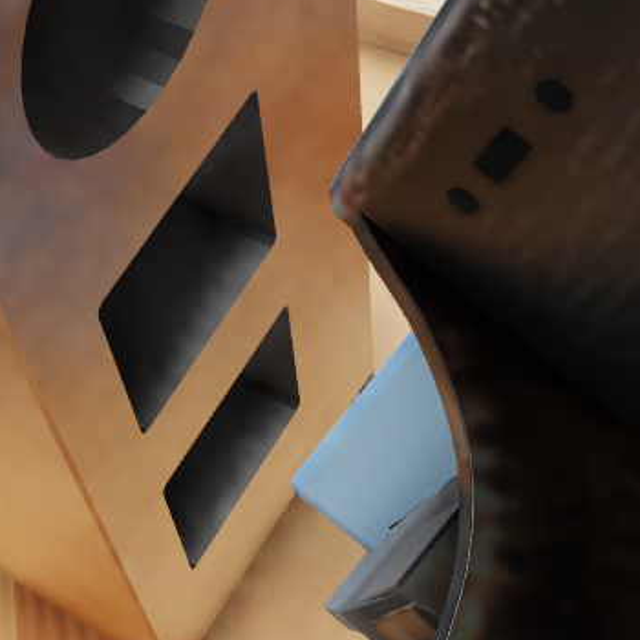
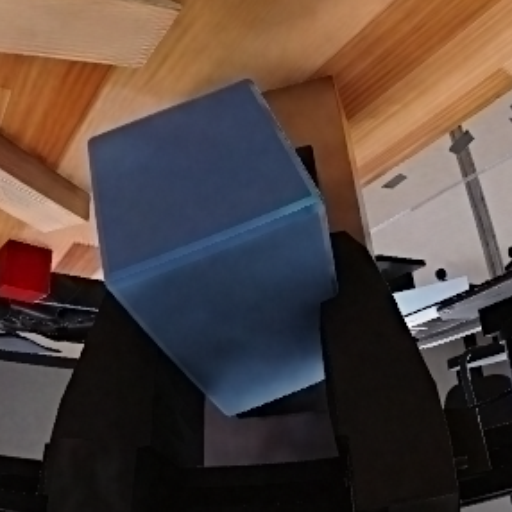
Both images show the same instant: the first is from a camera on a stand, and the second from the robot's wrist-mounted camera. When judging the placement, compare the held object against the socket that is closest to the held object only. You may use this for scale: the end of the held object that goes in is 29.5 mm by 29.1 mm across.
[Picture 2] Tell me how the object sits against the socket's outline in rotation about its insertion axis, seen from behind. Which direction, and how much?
Counterclockwise, 18 degrees
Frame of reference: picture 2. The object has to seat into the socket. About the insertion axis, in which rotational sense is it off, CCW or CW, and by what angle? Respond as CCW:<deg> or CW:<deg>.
CCW:18
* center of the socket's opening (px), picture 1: x=196, y=270
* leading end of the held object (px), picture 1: x=380, y=381
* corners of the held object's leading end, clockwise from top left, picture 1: x=473, y=251, x=461, y=293, x=303, y=489, x=285, y=485
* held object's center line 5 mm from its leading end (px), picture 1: x=419, y=410
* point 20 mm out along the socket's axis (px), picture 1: x=354, y=346
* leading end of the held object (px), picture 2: x=266, y=340
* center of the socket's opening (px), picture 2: x=286, y=357
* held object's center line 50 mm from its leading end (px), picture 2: x=206, y=215
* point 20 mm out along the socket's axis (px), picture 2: x=264, y=347
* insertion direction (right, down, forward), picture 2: [0.29, 0.51, 0.81]
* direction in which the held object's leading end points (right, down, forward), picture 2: [0.18, 0.71, 0.68]
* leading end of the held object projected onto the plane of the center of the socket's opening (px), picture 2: x=292, y=352
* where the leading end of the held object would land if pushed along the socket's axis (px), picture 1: x=189, y=288
